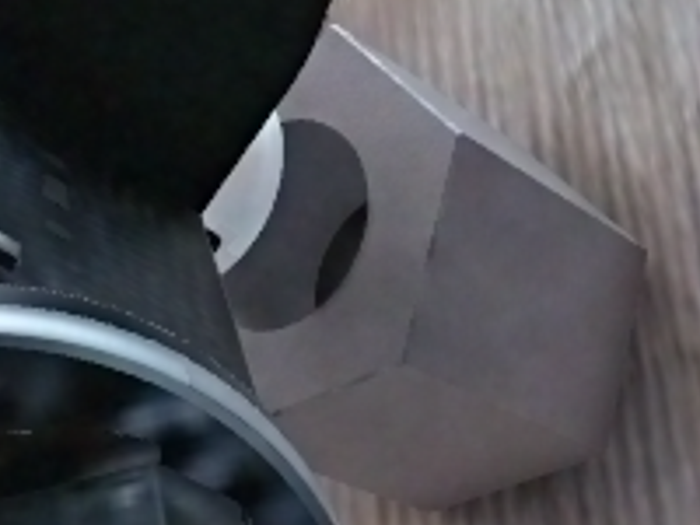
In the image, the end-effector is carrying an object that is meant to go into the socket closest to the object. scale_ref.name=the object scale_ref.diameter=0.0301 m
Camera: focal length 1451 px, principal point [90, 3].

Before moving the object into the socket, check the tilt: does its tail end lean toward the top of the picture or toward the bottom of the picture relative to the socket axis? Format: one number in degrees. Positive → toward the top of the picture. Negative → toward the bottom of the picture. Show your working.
Leading end at [194, 180]
10 mm back along its center line: [142, 155]
If it were straight, that would be at [143, 154]
The difference has a component of 1.2 px toward the bottom of the picture
At about 7.87 px/mm, that's 1.2 / 7.87 = 0.2 mm
Its tail end leans asin(0.2 / 10) = 1° that way, so its leading end points toward the top of the picture
Answer: -1
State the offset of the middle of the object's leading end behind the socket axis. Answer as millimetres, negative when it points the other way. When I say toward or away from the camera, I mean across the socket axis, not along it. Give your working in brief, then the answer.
Leading end at [194, 180], socket at [277, 222]
Gap along the axis ≈ 19.9 mm
Pushed straight in, it lands at [288, 227]
Its miss has a component of 12.3 px toward the viewer
Scale that way ≈ 5.29 px/mm
Offset = 12.3 / 5.29 = 2.3 mm
Answer: -2.3
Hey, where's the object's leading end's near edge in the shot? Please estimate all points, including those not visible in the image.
[269, 217]
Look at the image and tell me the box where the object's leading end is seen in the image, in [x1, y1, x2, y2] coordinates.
[113, 73, 284, 292]
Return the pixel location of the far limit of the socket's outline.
[208, 188]
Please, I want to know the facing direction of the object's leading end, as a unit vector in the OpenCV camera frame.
[0.71, 0.39, 0.59]
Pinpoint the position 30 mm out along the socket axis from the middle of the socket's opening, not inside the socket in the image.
[131, 149]
